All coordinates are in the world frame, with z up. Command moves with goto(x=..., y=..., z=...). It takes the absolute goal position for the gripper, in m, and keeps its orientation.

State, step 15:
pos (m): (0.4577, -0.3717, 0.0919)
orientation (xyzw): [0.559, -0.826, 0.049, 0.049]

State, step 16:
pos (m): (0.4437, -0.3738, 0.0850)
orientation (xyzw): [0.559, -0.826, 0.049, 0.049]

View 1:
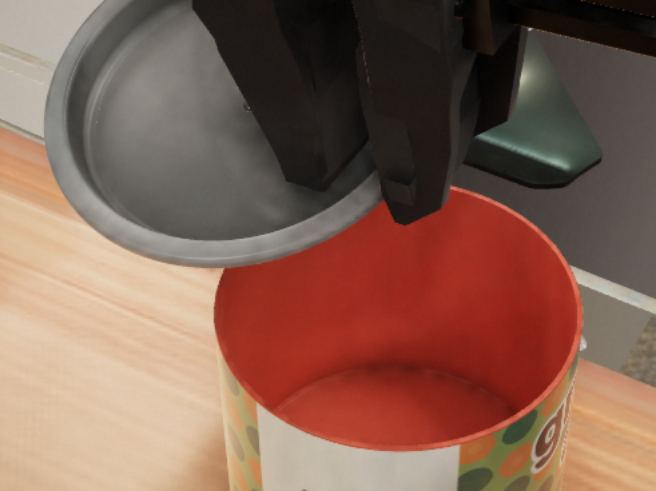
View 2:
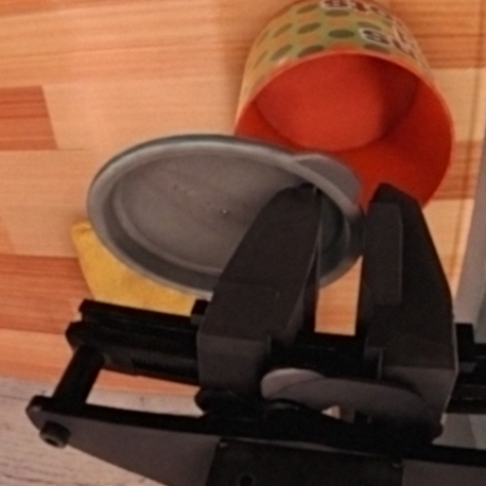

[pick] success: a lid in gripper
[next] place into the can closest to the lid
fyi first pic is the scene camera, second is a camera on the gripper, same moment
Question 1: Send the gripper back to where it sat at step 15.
goto(x=0.4577, y=-0.3717, z=0.0919)

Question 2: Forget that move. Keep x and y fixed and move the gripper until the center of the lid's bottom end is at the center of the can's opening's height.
goto(x=0.4437, y=-0.3738, z=0.0560)

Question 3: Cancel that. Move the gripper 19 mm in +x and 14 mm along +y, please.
goto(x=0.4627, y=-0.3598, z=0.0850)
